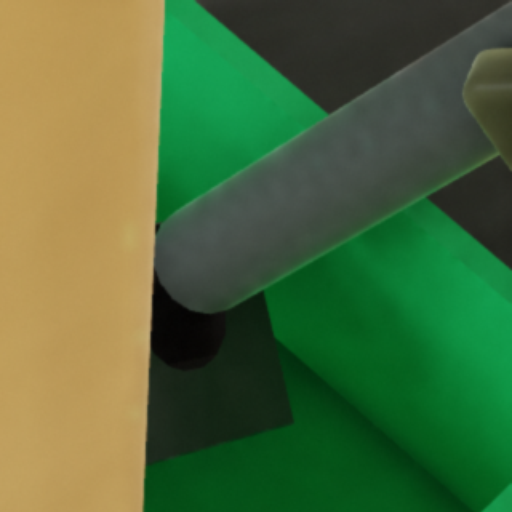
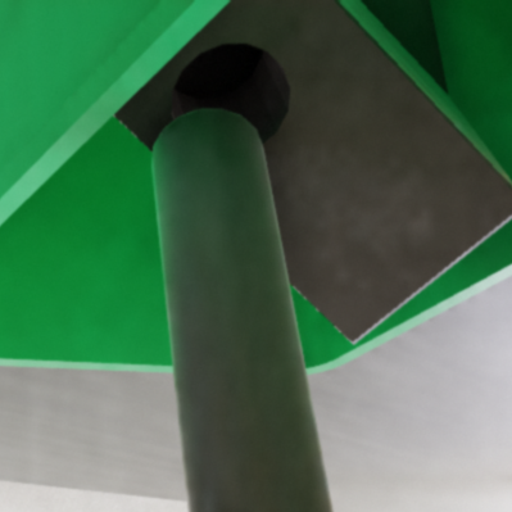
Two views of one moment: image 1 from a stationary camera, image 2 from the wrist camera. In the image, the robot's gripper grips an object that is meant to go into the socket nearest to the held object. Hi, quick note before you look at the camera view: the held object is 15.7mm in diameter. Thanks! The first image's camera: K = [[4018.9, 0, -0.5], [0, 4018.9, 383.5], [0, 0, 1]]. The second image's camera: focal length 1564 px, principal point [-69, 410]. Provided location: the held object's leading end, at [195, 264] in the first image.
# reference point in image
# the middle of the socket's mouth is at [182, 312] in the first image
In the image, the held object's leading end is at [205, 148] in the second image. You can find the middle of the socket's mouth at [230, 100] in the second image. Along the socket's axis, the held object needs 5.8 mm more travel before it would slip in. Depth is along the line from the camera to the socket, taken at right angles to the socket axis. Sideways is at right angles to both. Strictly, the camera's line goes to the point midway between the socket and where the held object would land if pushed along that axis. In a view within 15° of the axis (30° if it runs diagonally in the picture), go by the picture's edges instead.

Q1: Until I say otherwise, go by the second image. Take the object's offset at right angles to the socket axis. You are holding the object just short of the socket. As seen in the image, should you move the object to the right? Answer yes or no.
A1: Yes
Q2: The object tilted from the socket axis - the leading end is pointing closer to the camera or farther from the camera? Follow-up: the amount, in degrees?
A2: 13° closer
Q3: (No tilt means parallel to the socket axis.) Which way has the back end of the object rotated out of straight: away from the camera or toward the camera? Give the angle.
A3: Away from the camera, 13°
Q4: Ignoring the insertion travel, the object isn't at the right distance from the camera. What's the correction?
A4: Bring it closer to the camera.
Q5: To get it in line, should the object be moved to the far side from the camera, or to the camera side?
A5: To the camera side, 3 mm.
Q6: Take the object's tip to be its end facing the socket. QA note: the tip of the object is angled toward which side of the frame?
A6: Right
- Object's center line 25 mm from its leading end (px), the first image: [285, 210]
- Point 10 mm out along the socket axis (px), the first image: [228, 302]
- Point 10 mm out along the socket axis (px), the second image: [240, 125]
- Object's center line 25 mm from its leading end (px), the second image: [222, 260]
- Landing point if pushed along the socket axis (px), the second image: [200, 133]
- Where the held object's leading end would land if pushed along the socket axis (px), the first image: [168, 270]
